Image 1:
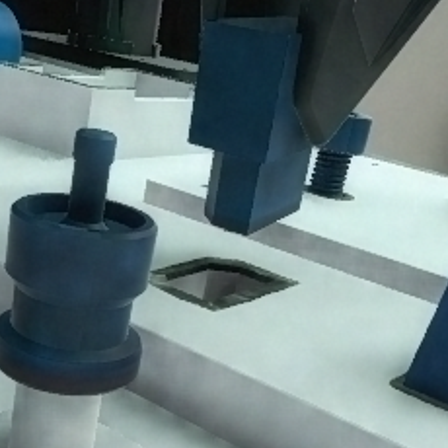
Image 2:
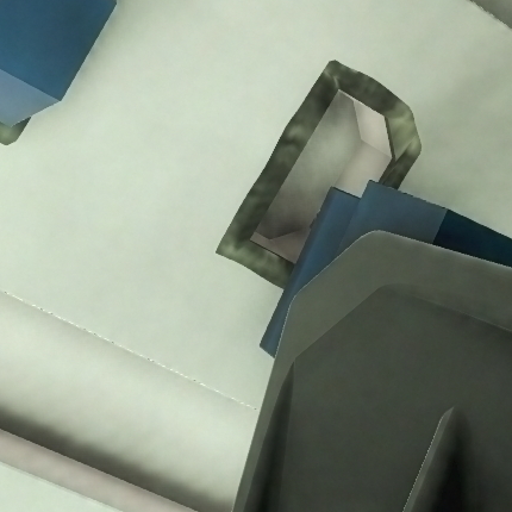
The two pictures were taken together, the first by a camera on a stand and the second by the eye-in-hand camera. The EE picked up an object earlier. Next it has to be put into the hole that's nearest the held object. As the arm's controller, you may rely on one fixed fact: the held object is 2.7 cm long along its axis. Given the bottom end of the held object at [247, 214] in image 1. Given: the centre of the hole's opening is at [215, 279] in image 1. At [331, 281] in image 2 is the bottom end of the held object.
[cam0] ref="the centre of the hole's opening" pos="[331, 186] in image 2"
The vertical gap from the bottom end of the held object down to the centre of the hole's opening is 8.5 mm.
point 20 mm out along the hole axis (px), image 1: [244, 140]
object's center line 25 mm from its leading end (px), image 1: [280, 38]
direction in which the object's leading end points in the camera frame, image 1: [-0.10, 0.88, 0.46]
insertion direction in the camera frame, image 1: [-0.15, 0.91, 0.38]
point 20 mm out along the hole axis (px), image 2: [405, 239]
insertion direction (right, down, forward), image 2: [-0.34, -0.25, 0.91]
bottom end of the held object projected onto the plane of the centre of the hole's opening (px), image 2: [304, 256]
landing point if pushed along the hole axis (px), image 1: [236, 267]

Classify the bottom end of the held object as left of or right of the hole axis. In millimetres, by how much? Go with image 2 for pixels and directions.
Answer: left, 3.0 mm

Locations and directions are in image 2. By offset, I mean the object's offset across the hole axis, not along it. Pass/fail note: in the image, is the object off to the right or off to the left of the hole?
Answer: Off to the left

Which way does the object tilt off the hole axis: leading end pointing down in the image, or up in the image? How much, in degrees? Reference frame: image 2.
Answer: down, 5°

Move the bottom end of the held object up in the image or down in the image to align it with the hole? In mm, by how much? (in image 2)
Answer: up, 7.5 mm

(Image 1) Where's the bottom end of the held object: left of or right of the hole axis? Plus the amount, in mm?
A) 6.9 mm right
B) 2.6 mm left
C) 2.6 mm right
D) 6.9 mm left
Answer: C

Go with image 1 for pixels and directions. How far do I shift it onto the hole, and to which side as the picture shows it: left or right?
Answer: 2.6 mm to the left
